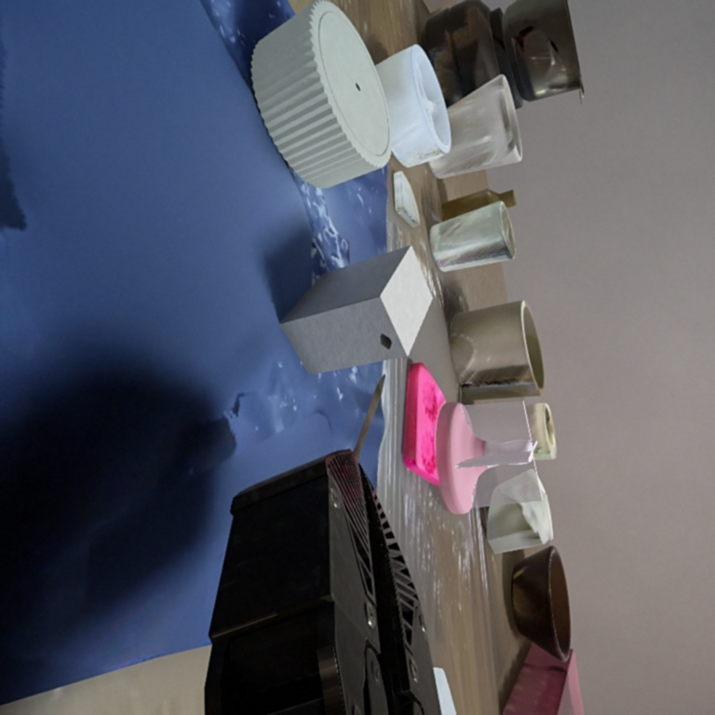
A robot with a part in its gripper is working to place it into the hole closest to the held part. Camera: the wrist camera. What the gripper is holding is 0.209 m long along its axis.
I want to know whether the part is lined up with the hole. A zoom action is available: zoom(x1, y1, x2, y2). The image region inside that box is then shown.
zoom(340, 330, 440, 430)
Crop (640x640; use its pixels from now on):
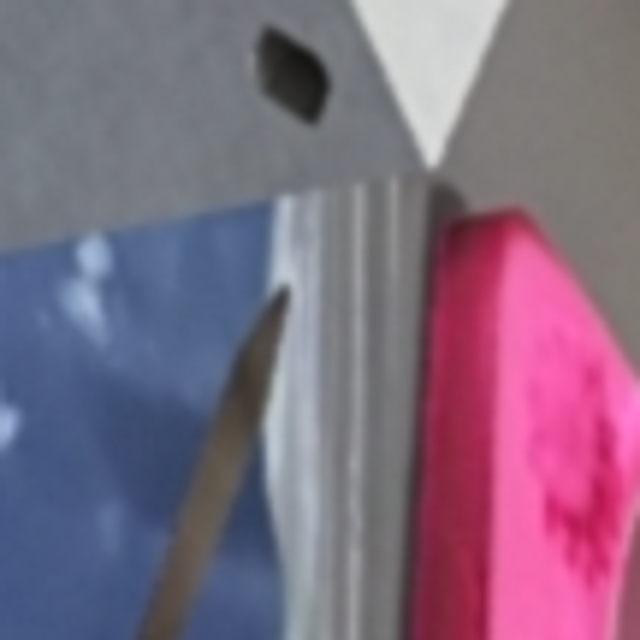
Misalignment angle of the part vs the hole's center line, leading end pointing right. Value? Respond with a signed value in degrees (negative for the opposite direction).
-3
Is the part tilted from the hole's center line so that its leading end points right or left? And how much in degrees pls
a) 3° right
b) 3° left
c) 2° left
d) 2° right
b
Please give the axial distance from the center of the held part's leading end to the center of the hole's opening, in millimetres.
17 mm
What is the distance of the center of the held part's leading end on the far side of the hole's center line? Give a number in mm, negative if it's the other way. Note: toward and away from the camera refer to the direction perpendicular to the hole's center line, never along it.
+4
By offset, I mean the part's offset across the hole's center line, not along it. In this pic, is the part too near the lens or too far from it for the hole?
Too far
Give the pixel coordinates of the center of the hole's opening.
(290, 76)
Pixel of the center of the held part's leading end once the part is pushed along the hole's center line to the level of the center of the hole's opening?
(351, 149)
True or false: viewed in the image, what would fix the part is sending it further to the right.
False
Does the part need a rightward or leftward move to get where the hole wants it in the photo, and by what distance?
Leftward, 6 mm
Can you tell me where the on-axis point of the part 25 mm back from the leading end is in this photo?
(196, 536)
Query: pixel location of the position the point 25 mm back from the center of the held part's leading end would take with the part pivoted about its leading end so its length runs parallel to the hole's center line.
(175, 525)
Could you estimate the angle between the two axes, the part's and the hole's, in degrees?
3°
